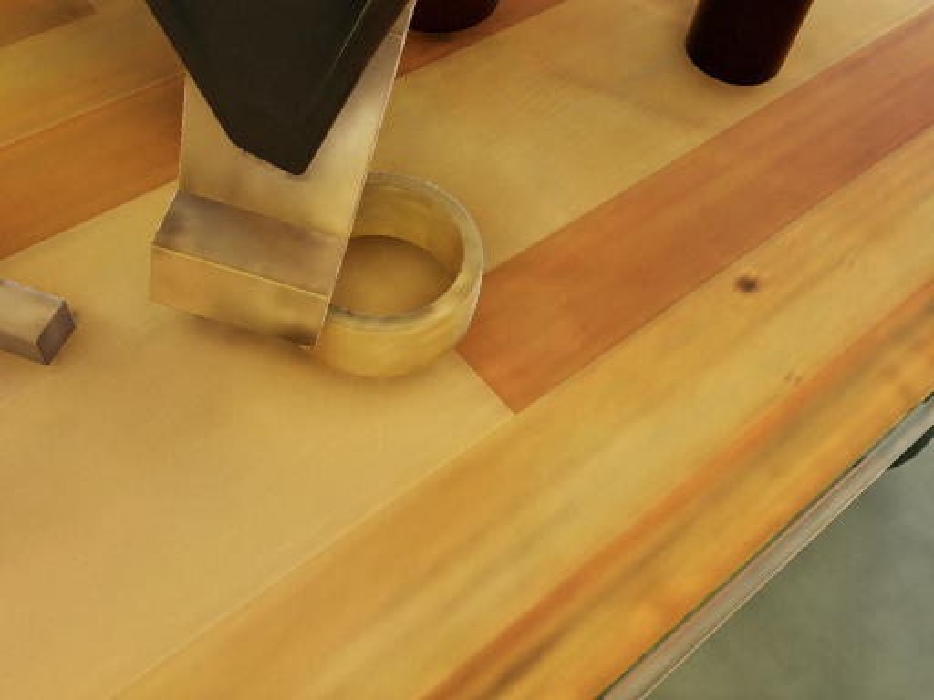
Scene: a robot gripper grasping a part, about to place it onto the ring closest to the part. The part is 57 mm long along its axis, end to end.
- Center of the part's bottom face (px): (254, 267)
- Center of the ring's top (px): (380, 246)
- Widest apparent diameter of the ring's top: 210 px
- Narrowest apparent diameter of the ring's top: 161 px
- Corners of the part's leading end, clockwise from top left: (199, 191), (349, 237), (314, 350), (146, 301)
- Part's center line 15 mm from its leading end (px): (264, 210)
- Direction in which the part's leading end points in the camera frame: [-0.29, 0.58, 0.76]
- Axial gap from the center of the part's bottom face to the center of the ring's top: 3.8 mm
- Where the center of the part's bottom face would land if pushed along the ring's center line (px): (256, 280)
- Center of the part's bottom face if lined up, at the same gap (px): (380, 234)

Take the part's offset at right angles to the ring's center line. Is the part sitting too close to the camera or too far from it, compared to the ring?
Too close

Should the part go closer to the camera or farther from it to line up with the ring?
Farther

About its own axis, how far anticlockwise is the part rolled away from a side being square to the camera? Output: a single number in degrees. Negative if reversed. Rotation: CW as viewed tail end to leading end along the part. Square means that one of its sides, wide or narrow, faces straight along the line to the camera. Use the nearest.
-8
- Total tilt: 11°
